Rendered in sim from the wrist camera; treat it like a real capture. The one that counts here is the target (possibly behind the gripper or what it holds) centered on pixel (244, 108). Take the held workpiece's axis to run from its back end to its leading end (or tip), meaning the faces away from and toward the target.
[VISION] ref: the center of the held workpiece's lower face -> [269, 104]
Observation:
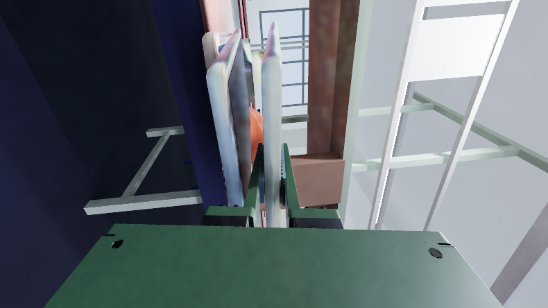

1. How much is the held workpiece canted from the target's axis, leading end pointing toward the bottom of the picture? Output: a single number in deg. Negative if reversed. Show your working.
Leading end at [269, 104]
10 mm back along its center line: [277, 104]
If it were straight, that would be at [277, 103]
The difference has a component of 0.7 px toward the bottom of the picture
At about 0.76 px/mm, that's 0.7 / 0.76 = 0.9 mm
Its back end leans asin(0.9 / 10) = 5° that way, so its leading end points toward the top of the picture
So: -5
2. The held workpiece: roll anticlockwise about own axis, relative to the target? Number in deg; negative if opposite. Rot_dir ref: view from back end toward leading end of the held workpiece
1
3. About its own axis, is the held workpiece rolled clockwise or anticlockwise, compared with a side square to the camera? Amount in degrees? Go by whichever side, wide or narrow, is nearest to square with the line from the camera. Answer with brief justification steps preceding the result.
Across its leading end, its midline runs from [268, 32] to [270, 159]
Square to the camera, that would run from [269, 35] to [269, 172]
So it's rolled about 24° anticlockwise
So: 24 degrees anticlockwise
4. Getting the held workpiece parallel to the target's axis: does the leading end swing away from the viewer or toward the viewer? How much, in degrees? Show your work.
If it were straight, the held workpiece would be seen about 93° from end-on
It's seen about 88° from end-on
Its back end leans 93 - 88 = 5° toward the viewer, so its leading end points away from the viewer
So: 5 degrees toward
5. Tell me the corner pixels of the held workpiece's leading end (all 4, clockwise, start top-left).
[270, 22], [271, 114], [267, 263], [260, 64]
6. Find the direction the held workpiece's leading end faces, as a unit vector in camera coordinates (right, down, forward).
[-1.00, 0.00, 0.05]
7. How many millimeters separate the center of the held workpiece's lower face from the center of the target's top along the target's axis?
33.1 mm
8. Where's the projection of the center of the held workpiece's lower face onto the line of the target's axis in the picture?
[269, 105]
